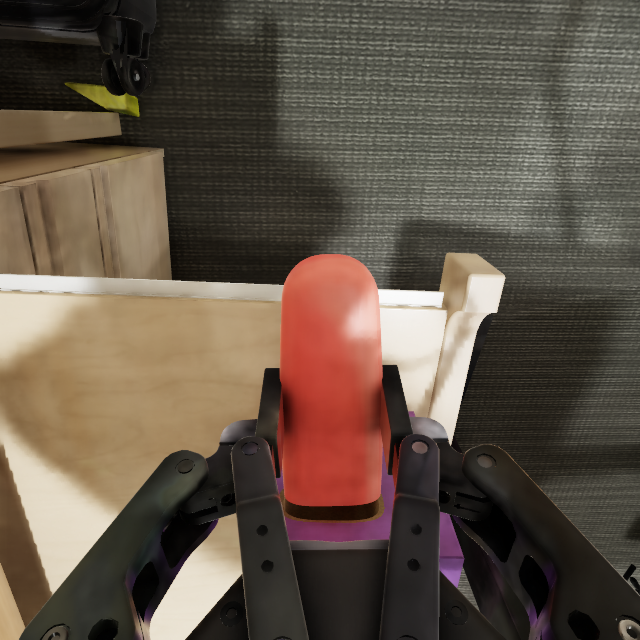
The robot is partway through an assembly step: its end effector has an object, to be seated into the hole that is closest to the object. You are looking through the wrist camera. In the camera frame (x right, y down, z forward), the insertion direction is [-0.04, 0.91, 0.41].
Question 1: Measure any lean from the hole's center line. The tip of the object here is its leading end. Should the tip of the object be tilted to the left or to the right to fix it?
The tip should be tilted to the left.
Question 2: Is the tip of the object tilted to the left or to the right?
The tip is tilted to the right.
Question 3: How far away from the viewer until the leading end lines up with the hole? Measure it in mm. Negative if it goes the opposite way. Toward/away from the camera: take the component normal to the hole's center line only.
4.3
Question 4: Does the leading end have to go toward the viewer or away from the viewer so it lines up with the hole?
Away
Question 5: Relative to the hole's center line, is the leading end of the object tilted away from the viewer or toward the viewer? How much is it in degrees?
2° away
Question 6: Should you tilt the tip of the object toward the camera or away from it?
toward
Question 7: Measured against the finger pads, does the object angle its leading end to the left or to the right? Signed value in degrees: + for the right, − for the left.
1
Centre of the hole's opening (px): (331, 501)
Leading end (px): (332, 488)
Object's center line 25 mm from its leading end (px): (331, 444)
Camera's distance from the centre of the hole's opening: 22.3 cm
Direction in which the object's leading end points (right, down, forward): [0.02, 0.90, 0.44]
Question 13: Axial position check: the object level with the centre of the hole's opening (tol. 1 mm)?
No
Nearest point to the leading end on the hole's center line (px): (332, 481)
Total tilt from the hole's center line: 4°
